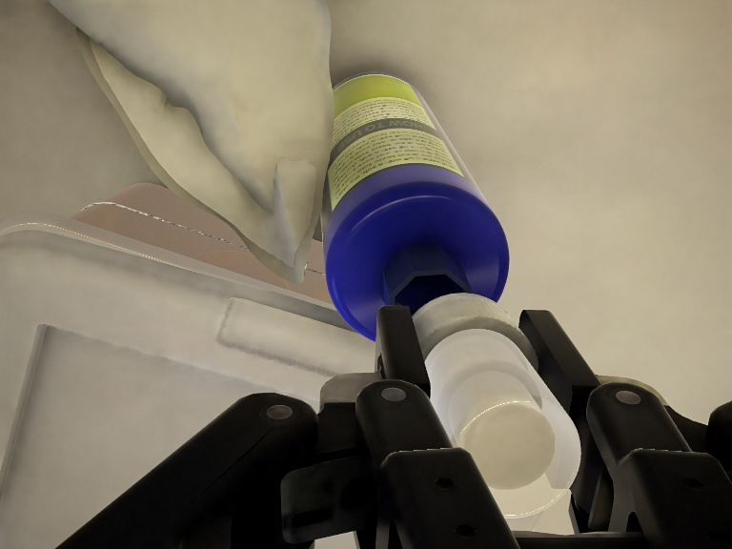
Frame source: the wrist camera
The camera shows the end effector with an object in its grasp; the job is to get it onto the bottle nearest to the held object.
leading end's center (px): [459, 352]
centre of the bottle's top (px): [430, 307]
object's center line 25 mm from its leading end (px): [482, 396]
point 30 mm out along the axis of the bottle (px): [453, 375]
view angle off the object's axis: 22°
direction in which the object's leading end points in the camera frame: [-0.06, -0.24, 0.97]
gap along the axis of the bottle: 22 mm
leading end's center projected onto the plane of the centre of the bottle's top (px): [441, 303]
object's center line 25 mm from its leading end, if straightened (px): [484, 422]
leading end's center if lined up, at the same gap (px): [447, 356]

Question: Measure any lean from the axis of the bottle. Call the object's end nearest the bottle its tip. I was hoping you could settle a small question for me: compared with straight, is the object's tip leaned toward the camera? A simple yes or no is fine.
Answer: No
